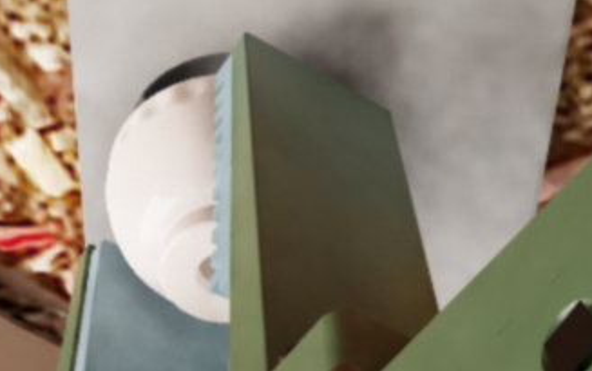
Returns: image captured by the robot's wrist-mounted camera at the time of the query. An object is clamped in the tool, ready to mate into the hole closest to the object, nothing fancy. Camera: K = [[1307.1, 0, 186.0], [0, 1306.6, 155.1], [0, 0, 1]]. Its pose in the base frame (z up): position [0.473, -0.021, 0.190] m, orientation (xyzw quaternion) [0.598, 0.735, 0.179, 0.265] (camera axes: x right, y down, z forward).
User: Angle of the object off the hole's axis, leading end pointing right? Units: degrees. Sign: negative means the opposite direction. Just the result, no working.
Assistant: -7
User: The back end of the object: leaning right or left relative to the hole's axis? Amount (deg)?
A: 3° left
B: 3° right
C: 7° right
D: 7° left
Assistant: C
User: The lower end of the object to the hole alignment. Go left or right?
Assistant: right
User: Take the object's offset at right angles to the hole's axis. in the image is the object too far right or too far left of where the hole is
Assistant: too far left
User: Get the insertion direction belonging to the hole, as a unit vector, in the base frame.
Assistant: [0.00, 0.00, -1.00]
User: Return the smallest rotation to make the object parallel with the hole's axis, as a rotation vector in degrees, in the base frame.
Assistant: [7, 2, 0]
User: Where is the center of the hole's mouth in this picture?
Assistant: [246, 158]
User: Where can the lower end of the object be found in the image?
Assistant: [228, 174]
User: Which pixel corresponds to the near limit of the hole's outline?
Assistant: [272, 56]
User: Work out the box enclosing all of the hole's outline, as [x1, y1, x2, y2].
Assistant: [125, 52, 372, 254]
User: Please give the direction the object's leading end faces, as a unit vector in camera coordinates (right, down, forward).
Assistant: [0.04, -0.57, 0.82]
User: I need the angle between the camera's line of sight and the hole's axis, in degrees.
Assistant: 37
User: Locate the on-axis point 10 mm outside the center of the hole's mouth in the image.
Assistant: [237, 199]
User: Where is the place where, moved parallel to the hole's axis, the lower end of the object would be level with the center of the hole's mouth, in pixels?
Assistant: [232, 156]
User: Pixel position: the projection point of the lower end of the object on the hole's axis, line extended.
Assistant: [242, 176]
